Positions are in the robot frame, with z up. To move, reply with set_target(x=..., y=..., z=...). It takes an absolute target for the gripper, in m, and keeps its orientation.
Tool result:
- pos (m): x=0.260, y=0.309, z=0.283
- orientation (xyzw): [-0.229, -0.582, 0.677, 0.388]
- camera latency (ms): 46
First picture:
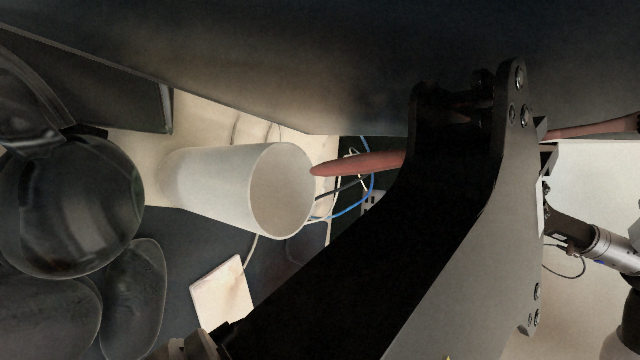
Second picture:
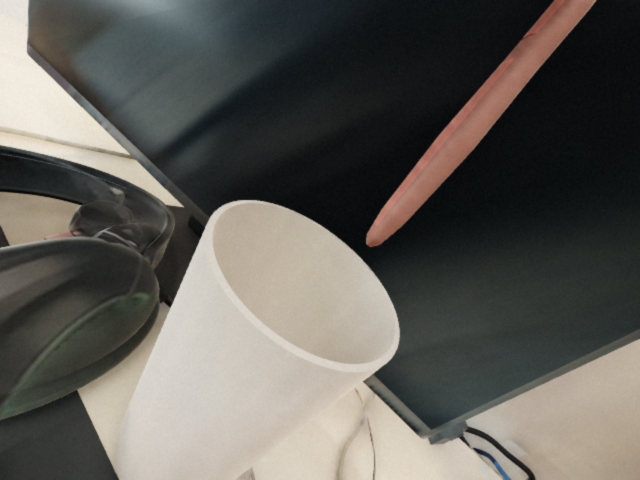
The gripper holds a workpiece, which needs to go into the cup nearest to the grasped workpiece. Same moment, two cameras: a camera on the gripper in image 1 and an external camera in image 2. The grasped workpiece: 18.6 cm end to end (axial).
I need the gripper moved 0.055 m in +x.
set_target(x=0.315, y=0.309, z=0.283)
